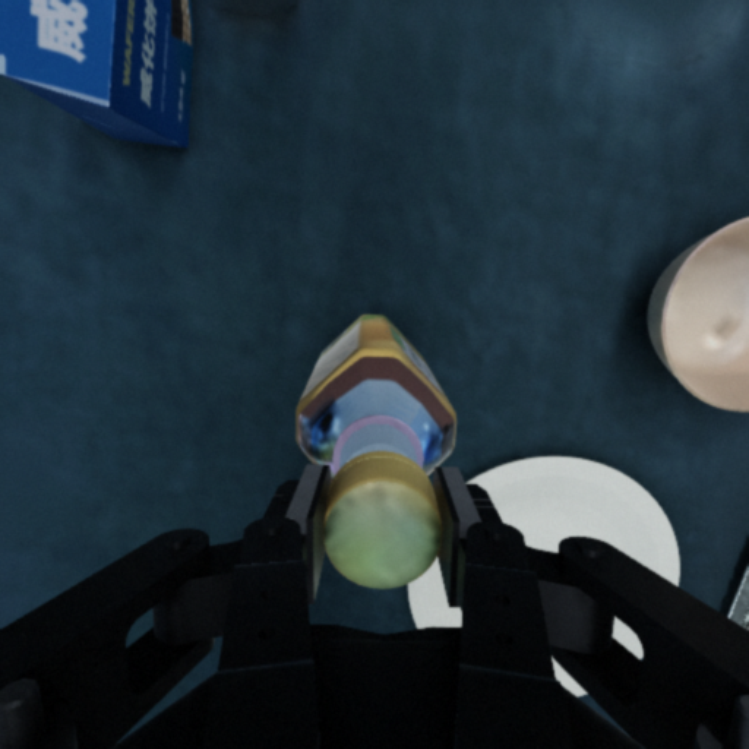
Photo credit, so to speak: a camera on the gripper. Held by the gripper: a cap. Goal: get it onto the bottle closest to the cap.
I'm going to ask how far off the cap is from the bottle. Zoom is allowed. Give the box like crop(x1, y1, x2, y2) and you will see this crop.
crop(280, 360, 480, 560)
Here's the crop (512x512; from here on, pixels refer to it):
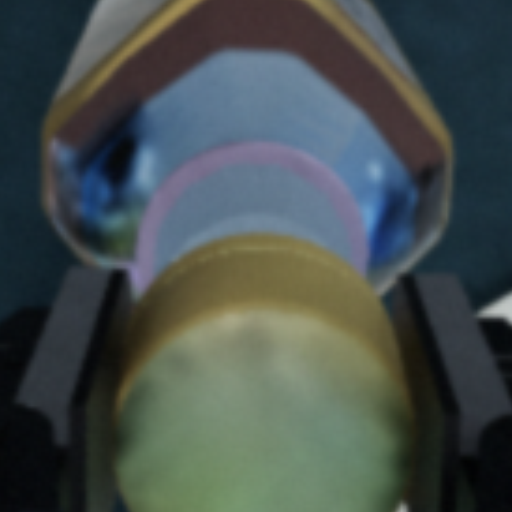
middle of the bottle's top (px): (256, 311)
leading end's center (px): (259, 361)
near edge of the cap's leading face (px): (253, 231)
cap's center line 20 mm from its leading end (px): (261, 446)
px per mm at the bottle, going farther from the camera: 7.1
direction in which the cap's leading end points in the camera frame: [0.00, -0.19, 0.98]
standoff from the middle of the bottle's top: 19.2 mm

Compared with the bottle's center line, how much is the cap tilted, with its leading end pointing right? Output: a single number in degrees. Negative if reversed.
1

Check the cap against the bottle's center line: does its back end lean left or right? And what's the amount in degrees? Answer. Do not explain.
left, 1 degree

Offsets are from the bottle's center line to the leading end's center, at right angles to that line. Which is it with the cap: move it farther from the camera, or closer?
Move it farther from the camera, 2.1 mm.

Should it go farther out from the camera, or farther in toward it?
Farther out from the camera, 2.1 mm.
